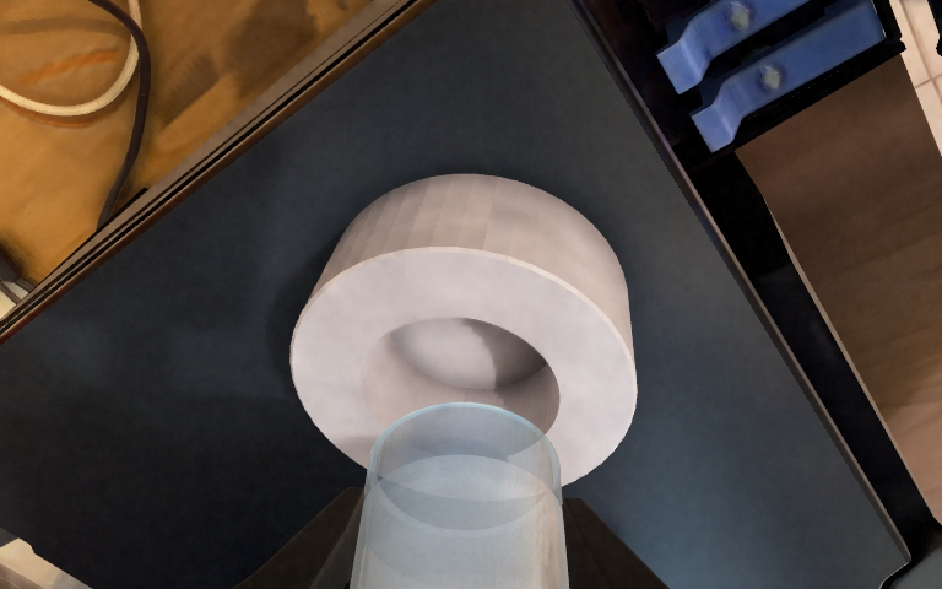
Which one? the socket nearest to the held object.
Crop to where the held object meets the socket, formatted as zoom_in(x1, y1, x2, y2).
zoom_in(290, 130, 730, 570)
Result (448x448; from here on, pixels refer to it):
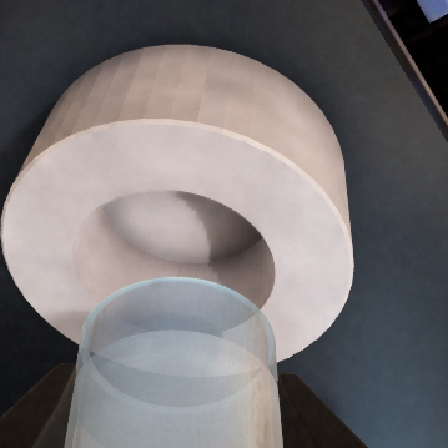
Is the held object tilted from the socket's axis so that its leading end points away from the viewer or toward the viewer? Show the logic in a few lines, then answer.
Leading end at [177, 348]
10 mm back along its center line: [176, 393]
If it were straight, that would be at [169, 396]
The difference has a component of 3.2 px toward the viewer
At about 3.48 px/mm, that's 3.2 / 3.48 = 0.9 mm
Its back end leans asin(0.9 / 10) = 5° that way, so its leading end points away from the viewer
=> away
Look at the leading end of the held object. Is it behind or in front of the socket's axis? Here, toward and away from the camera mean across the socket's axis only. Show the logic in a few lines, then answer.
Leading end at [177, 348], socket at [172, 269]
Gap along the axis ≈ 12.2 mm
Pushed straight in, it lands at [185, 298]
Its miss has a component of 25.9 px away from the viewer
Scale that way ≈ 3.58 px/mm
Offset = 25.9 / 3.58 = 7.2 mm
=> behind
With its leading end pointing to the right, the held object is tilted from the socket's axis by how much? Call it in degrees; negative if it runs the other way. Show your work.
Leading end at [177, 348]
10 mm back along its center line: [176, 393]
If it were straight, that would be at [169, 396]
The difference has a component of 5.8 px to the right
At about 5.91 px/mm, that's 5.8 / 5.91 = 1.0 mm
Its back end leans asin(1.0 / 10) = 6° that way, so its leading end points to the left
=> -6
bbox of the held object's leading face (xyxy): [80, 274, 275, 411]
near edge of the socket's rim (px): [185, 191]
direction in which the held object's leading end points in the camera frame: [0.02, -0.54, 0.84]
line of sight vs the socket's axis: 46°
